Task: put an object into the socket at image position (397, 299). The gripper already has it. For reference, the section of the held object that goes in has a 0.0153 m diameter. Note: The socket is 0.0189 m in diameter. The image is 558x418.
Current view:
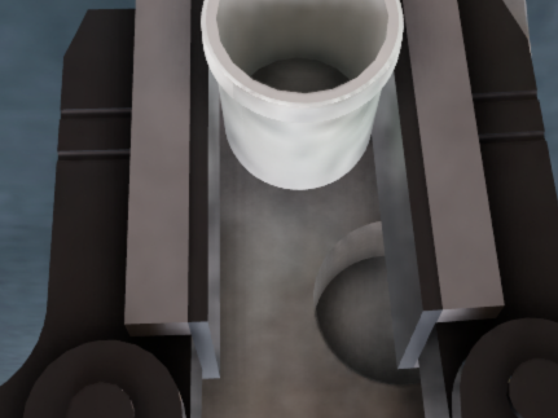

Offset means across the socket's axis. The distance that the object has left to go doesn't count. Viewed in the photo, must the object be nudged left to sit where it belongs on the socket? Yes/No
No

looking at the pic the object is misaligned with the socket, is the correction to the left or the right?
to the right

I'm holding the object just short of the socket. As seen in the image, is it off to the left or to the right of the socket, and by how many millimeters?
To the left, 12.3 mm

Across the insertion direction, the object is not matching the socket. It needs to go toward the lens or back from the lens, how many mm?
Toward the lens, 10.3 mm.

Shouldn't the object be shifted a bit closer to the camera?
Yes
